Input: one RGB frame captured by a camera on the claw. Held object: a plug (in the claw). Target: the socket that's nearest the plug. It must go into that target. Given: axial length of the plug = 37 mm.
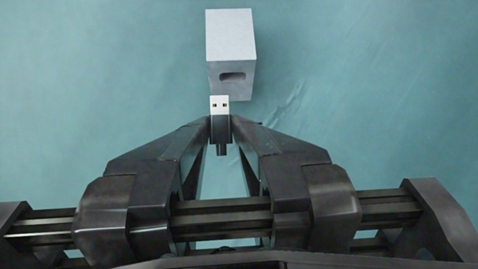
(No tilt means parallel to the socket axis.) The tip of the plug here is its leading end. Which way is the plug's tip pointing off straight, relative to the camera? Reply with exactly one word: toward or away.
toward

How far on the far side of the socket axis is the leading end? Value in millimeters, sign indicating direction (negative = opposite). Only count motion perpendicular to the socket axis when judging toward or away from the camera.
-0.1
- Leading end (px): (219, 96)
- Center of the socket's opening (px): (232, 77)
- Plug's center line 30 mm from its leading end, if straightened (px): (221, 141)
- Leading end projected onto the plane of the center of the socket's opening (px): (218, 77)
